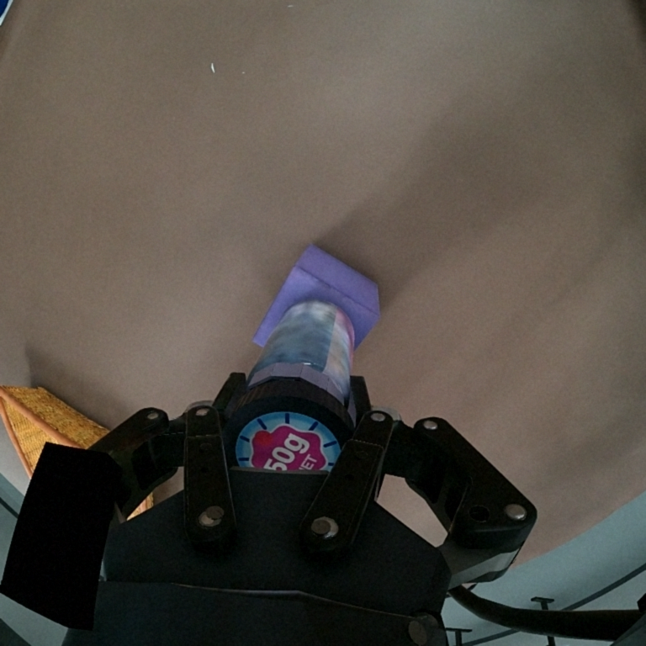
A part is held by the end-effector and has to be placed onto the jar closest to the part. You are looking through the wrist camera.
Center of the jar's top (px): (290, 418)
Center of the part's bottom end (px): (290, 438)
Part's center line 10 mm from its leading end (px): (288, 452)
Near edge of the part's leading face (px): (306, 382)
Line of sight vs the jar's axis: 44°
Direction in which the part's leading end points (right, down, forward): [0.01, -0.23, 0.97]
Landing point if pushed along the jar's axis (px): (295, 419)
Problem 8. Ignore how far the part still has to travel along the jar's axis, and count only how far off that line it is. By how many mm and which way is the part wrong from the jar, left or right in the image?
2 mm right
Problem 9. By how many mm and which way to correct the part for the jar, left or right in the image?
2 mm left
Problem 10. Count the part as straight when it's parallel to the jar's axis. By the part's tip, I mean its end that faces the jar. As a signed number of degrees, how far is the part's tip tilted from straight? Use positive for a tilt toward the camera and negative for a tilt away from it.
-14°
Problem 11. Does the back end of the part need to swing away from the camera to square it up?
Yes
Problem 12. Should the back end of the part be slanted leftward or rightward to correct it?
It should be slanted leftward.
